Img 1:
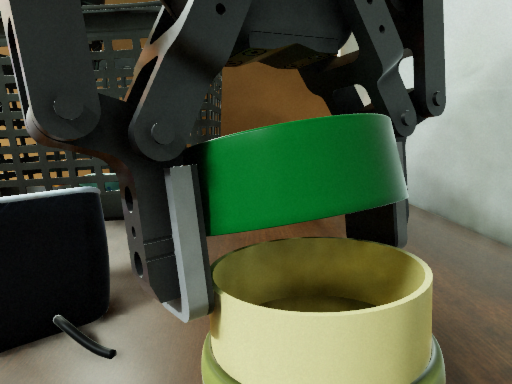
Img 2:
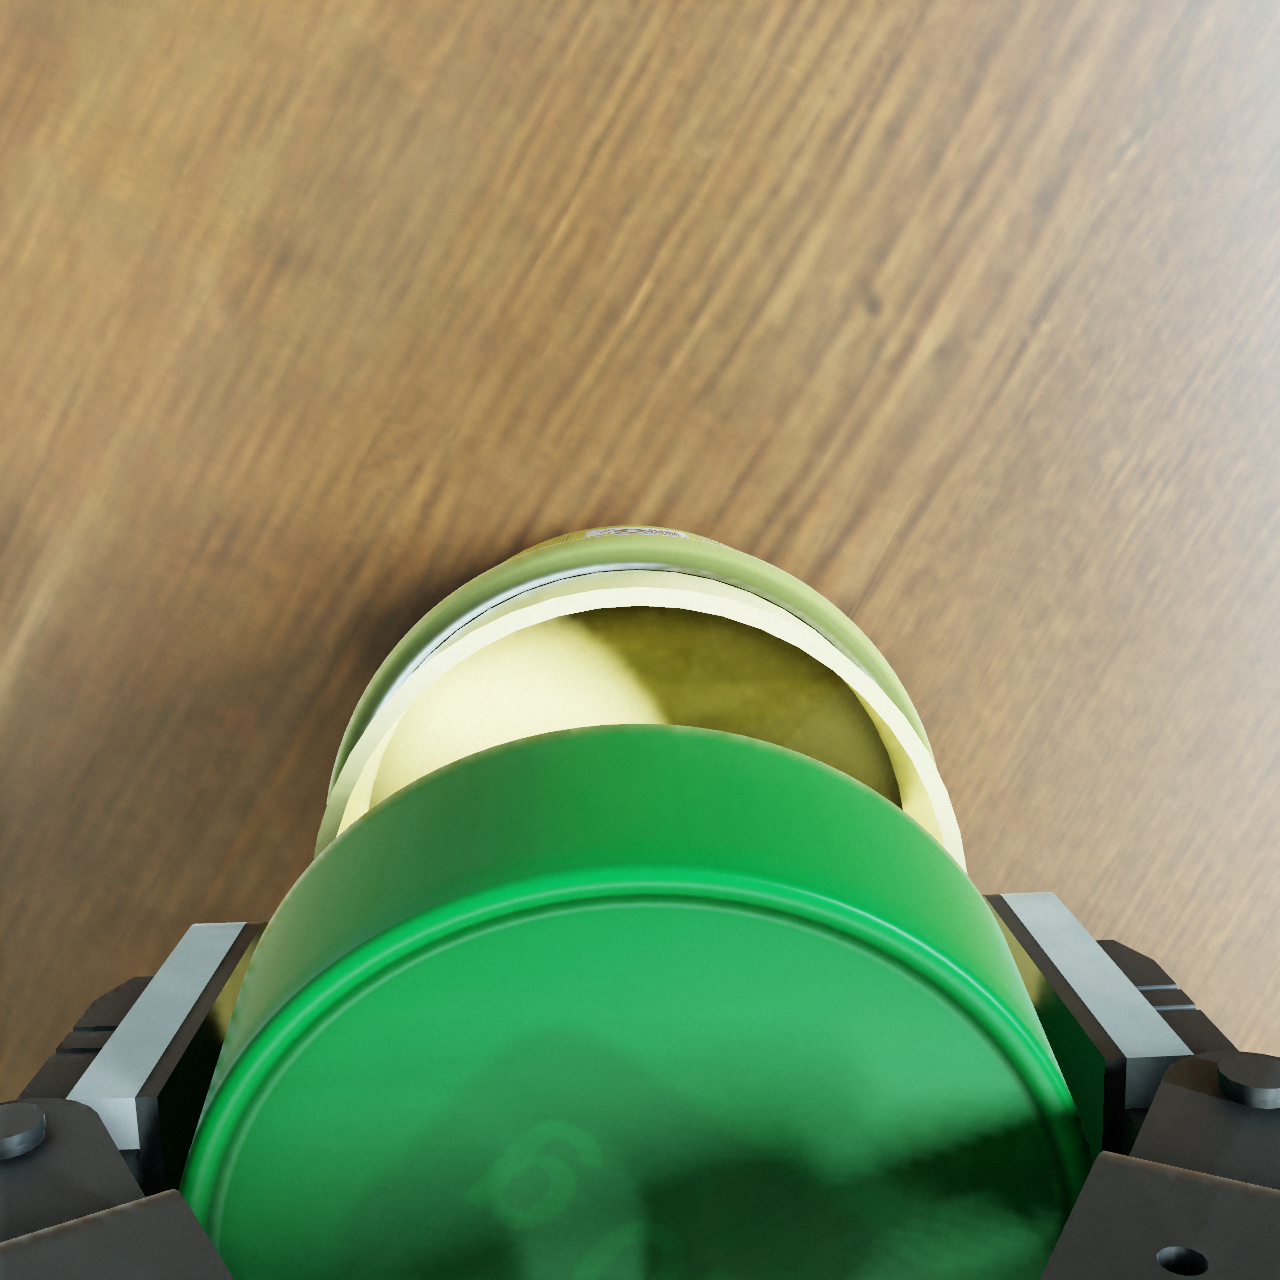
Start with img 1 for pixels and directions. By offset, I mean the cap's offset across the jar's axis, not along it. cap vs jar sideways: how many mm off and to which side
6.5 mm, left

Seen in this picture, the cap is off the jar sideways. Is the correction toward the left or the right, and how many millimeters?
Toward the right, 6.5 mm

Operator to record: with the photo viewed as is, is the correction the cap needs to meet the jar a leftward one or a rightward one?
Rightward

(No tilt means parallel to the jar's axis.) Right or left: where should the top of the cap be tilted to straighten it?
right

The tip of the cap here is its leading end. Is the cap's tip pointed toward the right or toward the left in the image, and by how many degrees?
Toward the right, 8°

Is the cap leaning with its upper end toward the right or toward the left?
Its upper end is leaning toward the left.

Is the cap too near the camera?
No

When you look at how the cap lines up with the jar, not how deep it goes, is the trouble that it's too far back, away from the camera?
Yes

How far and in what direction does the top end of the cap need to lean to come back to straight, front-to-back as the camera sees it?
9° toward the camera

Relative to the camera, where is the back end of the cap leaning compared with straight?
Away from the camera
